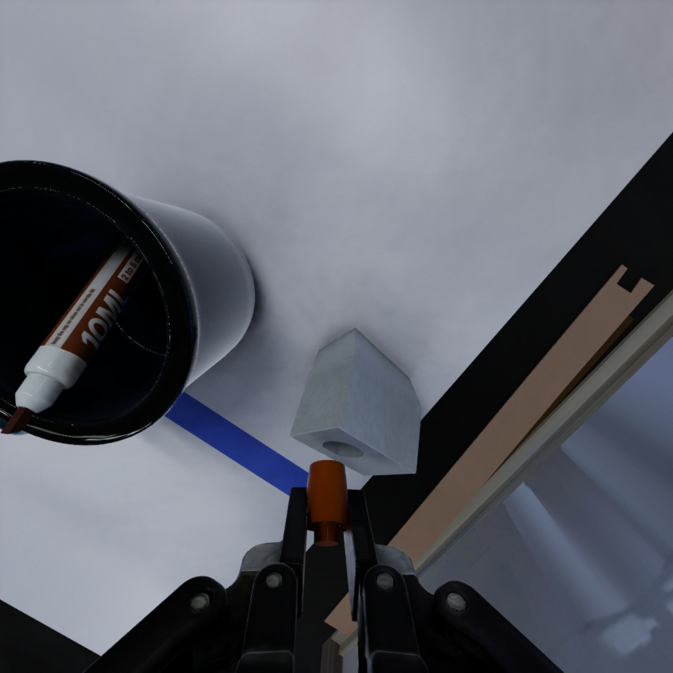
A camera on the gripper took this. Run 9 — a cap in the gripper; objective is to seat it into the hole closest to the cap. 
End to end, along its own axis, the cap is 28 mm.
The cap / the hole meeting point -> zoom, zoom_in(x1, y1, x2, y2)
zoom_in(220, 400, 410, 590)
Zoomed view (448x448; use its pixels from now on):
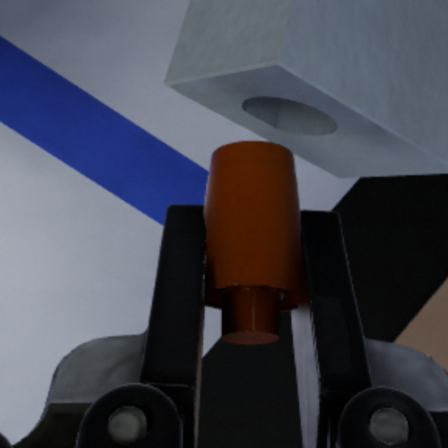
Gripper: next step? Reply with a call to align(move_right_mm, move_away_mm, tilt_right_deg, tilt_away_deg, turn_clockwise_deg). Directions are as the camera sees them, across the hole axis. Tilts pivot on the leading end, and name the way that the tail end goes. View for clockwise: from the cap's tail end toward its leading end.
align(4.9, 4.4, -13, 7, 0)
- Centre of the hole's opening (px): (289, 116)
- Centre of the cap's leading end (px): (252, 156)
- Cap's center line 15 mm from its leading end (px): (251, 246)
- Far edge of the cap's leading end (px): (250, 172)
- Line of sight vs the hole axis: 72 deg
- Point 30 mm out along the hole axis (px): (251, 290)
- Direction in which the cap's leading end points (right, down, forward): [-0.01, -0.74, 0.67]
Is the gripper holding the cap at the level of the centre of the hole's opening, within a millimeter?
No
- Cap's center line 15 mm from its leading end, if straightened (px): (231, 246)
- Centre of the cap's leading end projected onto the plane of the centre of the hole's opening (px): (265, 103)
